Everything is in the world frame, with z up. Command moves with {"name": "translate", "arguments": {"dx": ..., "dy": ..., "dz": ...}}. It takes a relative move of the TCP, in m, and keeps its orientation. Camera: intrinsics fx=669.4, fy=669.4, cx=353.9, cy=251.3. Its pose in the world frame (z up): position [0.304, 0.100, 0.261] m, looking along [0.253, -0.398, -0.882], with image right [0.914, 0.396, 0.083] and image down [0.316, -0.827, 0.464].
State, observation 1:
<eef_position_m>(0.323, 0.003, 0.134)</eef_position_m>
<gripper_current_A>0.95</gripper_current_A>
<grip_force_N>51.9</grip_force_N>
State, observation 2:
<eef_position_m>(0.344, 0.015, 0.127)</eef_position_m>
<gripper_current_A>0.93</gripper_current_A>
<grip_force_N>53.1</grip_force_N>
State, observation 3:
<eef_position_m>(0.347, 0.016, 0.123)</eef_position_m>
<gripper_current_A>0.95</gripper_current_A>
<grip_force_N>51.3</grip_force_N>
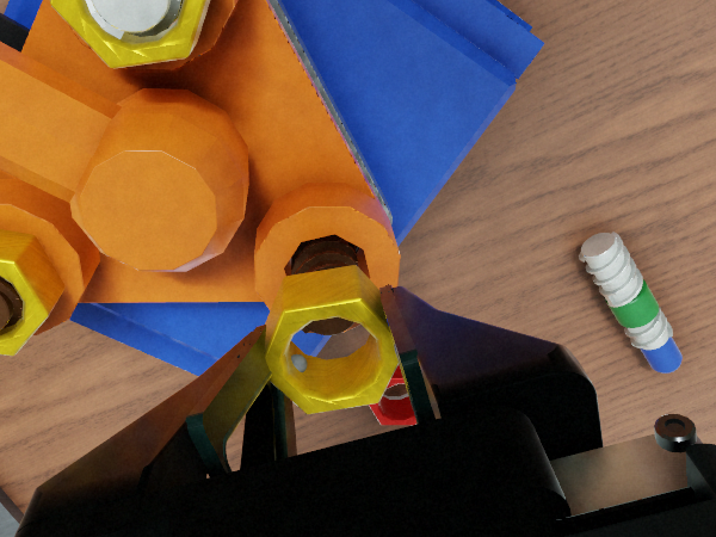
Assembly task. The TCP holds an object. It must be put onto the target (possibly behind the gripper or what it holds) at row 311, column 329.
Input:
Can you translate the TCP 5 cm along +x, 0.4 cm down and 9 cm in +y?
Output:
{"name": "translate", "arguments": {"dx": 0.050, "dy": 0.090, "dz": -0.004}}
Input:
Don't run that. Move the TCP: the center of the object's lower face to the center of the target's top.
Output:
{"name": "translate", "arguments": {"dx": 0.002, "dy": -0.005, "dz": -0.013}}
